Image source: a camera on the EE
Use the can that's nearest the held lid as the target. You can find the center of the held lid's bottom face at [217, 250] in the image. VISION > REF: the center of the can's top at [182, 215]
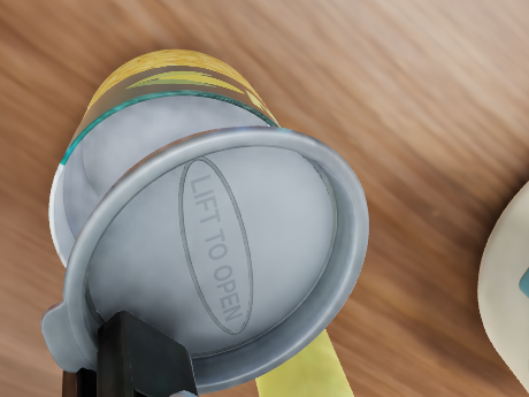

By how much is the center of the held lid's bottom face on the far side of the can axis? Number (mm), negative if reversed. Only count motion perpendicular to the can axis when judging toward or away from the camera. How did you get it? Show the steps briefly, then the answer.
Leading end at [217, 250], can at [182, 215]
Gap along the axis ≈ 16.4 mm
Pushed straight on, it lands at [211, 215]
Its miss has a component of 3.4 px to the far side
Scale that way ≈ 3.58 px/mm
Offset = 3.4 / 3.58 = 0.9 mm
Answer: 0.9
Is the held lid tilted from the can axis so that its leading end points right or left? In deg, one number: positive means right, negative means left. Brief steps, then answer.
Leading end at [217, 250]
10 mm back along its center line: [232, 278]
If it were straight, that would be at [222, 276]
The difference has a component of 9.9 px right
At about 4.9 px/mm, that's 9.9 / 4.9 = 2.0 mm
Its tail end leans asin(2.0 / 10) = 12° that way, so its leading end points left
Answer: -12
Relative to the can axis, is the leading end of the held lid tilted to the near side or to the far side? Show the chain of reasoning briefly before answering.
Leading end at [217, 250]
10 mm back along its center line: [232, 278]
If it were straight, that would be at [222, 276]
The difference has a component of 4.5 px to the far side
At about 4.19 px/mm, that's 4.5 / 4.19 = 1.1 mm
Its tail end leans asin(1.1 / 10) = 6° that way, so its leading end points to the near side
Answer: Near side
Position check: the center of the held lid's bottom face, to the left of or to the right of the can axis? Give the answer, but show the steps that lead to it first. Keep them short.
Leading end at [217, 250], can at [182, 215]
Gap along the axis ≈ 16.4 mm
Pushed straight on, it lands at [211, 215]
Its miss has a component of 28.5 px right
Scale that way ≈ 4.02 px/mm
Offset = 28.5 / 4.02 = 7.1 mm
Answer: Right
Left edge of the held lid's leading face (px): [78, 289]
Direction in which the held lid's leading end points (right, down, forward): [-0.32, -0.38, 0.87]
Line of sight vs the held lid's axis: 40°
